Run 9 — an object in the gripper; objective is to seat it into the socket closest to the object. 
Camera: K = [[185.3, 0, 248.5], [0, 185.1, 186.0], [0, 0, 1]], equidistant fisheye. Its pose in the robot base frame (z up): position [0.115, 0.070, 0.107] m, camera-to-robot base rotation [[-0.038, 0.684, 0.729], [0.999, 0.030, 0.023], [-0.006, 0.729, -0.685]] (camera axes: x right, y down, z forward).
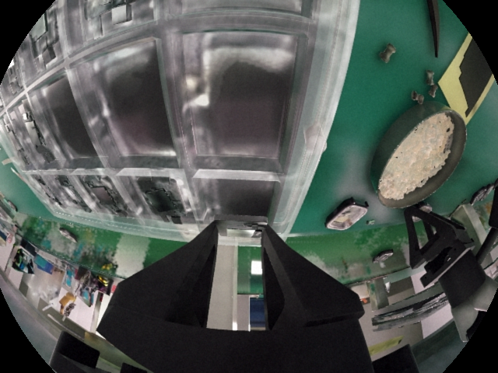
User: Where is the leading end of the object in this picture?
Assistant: (240, 225)
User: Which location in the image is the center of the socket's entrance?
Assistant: (236, 215)
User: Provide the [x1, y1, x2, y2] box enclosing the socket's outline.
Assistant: [193, 178, 281, 239]
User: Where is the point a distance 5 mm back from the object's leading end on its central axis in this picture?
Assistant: (240, 233)
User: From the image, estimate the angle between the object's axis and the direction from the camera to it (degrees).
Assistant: 73
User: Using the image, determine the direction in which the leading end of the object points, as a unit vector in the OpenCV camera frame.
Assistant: [0.03, -0.88, 0.48]
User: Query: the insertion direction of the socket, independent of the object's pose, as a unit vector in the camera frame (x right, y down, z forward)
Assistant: [0.01, -0.73, 0.68]
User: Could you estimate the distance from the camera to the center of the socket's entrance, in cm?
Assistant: 11.7 cm
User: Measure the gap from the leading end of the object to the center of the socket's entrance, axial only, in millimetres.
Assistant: 5.7
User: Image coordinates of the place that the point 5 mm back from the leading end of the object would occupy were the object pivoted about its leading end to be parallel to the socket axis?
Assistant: (240, 232)
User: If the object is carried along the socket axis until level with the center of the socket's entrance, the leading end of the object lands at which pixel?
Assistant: (240, 217)
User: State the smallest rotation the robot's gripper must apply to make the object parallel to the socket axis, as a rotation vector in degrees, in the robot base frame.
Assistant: [-1, -14, 0]
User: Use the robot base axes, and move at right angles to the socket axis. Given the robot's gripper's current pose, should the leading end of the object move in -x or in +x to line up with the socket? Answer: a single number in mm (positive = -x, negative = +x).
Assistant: 1.9
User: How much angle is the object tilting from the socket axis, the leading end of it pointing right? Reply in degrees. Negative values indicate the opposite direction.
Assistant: 0
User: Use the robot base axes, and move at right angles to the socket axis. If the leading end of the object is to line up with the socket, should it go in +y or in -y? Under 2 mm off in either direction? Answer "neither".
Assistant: -y
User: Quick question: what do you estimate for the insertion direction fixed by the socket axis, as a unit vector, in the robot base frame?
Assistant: [0.00, 0.00, -1.00]
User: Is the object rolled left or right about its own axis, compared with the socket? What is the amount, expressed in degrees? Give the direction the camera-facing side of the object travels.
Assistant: 0°
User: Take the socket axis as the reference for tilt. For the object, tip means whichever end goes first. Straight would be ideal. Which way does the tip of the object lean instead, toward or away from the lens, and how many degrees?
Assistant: Toward the lens, 14°
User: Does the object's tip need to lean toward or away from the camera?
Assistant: It needs to lean away from the camera.
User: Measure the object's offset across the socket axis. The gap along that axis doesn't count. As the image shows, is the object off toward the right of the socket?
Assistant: Yes
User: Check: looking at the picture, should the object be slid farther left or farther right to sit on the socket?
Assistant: Farther left
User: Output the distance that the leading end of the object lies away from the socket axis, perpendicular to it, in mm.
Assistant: 3.2
